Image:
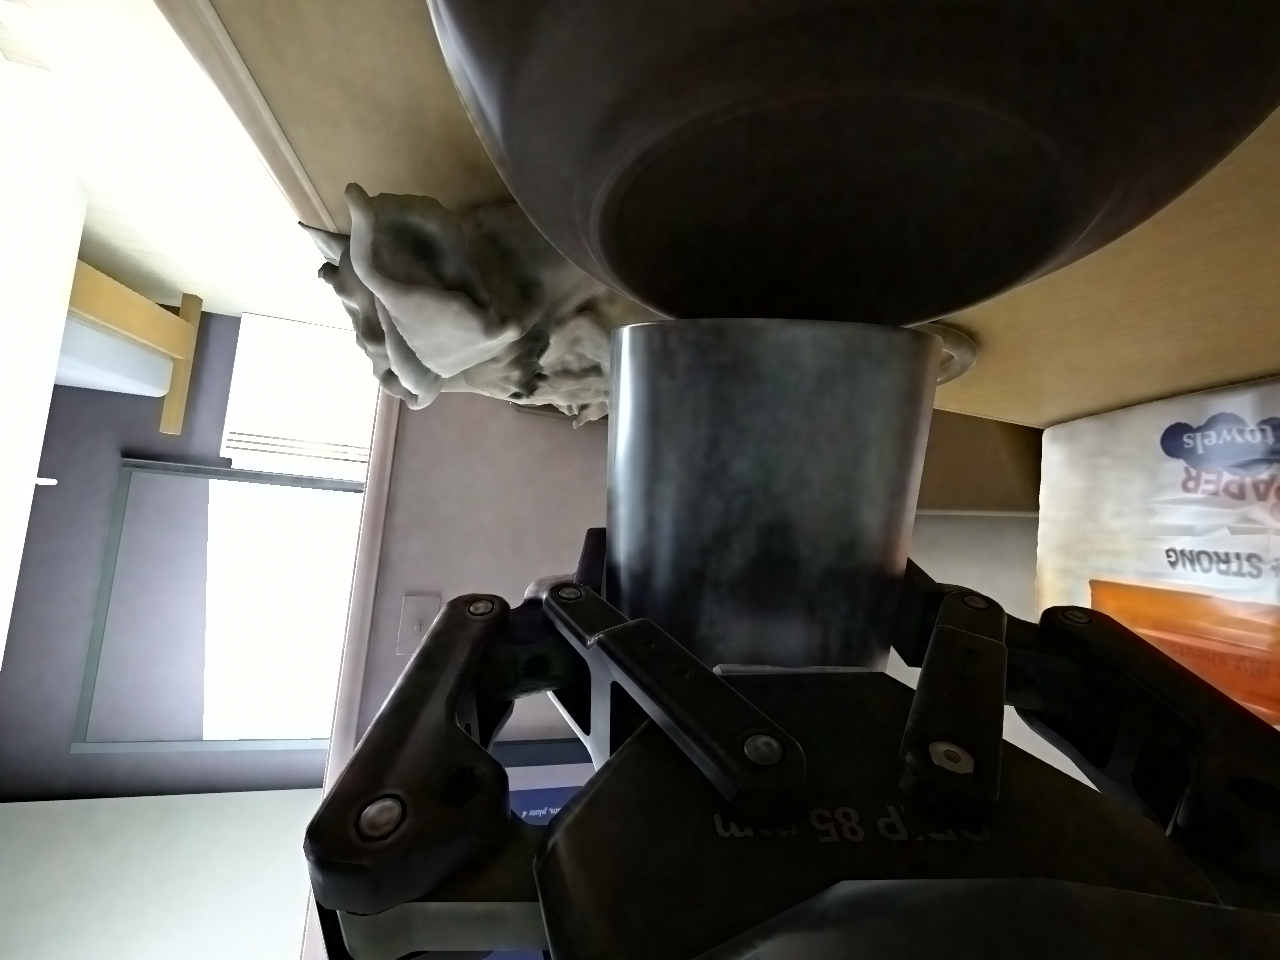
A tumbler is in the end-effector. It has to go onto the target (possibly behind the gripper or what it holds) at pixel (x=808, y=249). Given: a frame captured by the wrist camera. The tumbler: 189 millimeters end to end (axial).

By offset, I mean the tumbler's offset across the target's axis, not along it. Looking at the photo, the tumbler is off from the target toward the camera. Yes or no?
No

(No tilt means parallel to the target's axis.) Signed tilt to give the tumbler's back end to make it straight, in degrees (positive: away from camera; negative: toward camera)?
-15°
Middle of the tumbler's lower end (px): [765, 338]
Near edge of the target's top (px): [832, 81]
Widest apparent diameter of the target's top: 446 px
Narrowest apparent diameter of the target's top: 234 px
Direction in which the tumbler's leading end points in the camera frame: [0.05, -0.98, -0.19]
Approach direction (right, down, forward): [0.10, -0.99, 0.07]
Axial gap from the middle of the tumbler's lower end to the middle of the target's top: 17 mm
